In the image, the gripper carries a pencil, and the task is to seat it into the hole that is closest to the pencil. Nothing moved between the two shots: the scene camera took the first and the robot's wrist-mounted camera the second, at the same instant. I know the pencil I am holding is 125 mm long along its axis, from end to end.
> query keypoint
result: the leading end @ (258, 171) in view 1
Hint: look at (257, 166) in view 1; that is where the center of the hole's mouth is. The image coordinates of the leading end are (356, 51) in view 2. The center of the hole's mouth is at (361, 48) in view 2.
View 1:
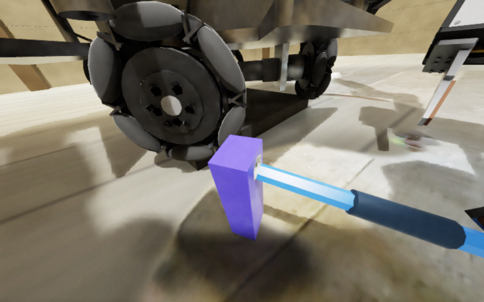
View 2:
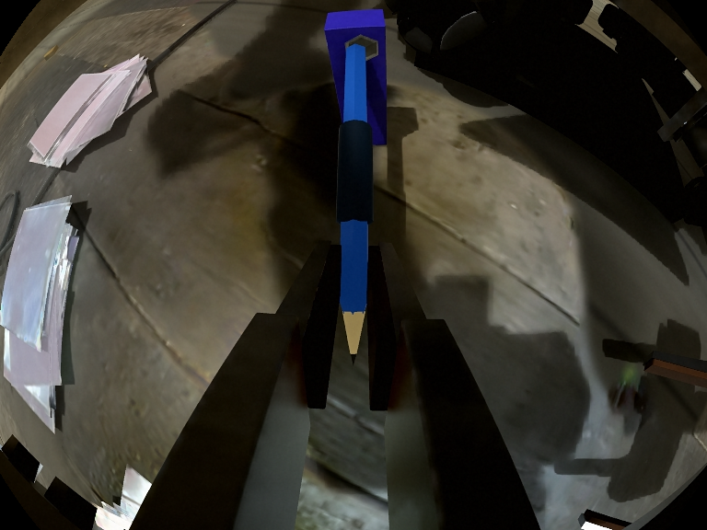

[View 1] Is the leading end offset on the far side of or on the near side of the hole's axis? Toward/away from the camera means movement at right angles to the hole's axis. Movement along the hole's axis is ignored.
near side

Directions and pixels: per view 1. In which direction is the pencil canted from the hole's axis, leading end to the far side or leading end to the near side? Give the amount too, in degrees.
near side, 6°

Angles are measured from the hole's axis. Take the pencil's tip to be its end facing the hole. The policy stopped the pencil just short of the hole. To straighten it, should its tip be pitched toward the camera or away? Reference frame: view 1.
Its tip should be pitched away from the camera.

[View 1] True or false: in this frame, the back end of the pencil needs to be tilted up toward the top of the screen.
True

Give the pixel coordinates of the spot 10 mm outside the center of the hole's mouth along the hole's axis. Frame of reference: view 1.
(275, 170)

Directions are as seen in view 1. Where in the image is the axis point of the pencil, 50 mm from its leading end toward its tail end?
(362, 205)

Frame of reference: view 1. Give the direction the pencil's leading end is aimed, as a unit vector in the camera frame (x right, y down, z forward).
[-0.93, -0.28, 0.25]

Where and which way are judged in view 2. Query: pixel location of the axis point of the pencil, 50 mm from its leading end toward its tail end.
(355, 140)

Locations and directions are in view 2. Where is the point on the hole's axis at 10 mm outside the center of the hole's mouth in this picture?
(361, 59)

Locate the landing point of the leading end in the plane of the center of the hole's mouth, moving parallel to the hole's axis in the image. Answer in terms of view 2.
(356, 49)

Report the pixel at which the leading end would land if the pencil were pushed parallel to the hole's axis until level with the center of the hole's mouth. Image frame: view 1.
(256, 170)

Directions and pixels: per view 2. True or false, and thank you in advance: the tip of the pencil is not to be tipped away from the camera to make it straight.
False

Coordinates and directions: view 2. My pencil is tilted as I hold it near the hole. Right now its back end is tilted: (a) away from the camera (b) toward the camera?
a
